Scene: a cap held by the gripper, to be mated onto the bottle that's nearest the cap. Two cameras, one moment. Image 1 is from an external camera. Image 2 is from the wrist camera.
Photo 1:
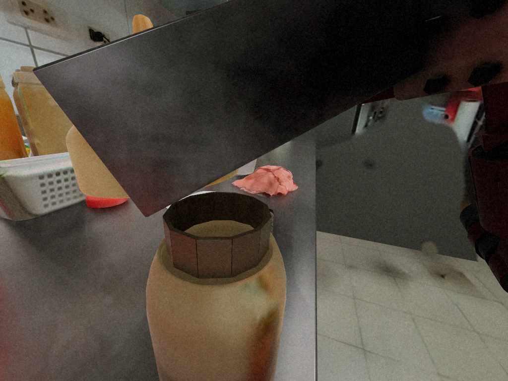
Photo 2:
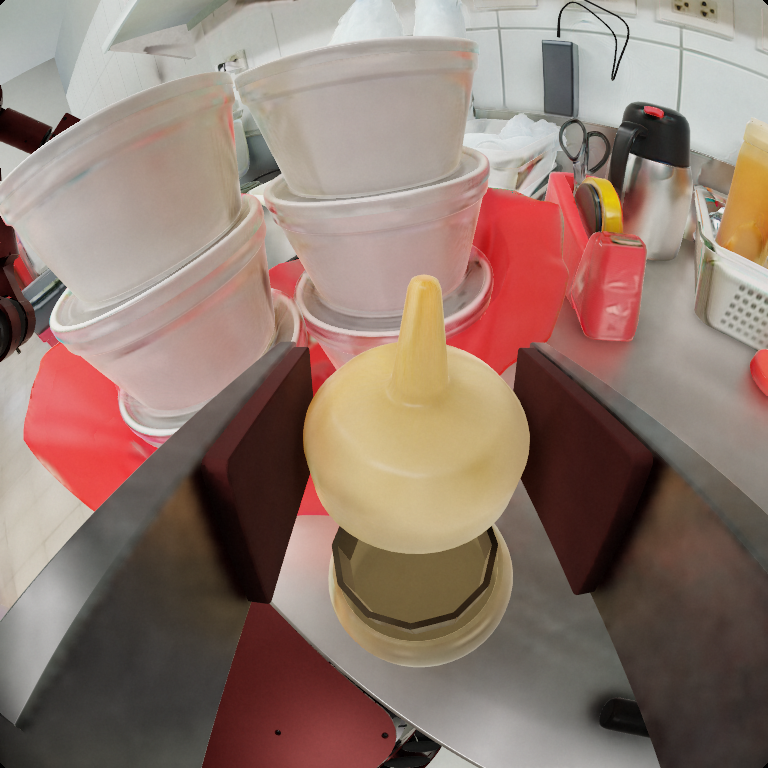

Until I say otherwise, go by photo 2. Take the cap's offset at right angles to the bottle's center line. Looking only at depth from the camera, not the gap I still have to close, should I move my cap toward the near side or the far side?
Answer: Toward the near side.

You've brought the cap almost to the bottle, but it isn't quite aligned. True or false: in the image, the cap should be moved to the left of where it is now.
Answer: True

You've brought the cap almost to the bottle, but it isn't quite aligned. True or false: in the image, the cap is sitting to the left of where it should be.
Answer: False

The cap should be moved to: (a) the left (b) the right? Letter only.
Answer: a

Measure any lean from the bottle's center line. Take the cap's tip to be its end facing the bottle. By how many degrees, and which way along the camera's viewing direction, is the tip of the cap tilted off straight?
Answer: 3° toward the camera

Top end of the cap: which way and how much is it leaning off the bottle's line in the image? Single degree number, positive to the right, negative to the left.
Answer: 7°

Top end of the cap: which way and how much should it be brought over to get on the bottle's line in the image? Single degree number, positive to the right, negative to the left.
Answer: -7°
